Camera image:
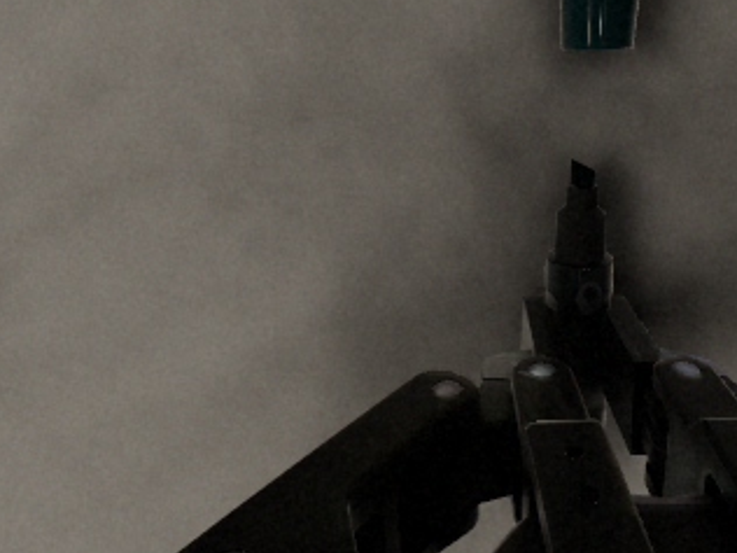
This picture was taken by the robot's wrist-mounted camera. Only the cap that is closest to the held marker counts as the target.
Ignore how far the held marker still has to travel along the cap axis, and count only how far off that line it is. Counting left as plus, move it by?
-3.3 mm
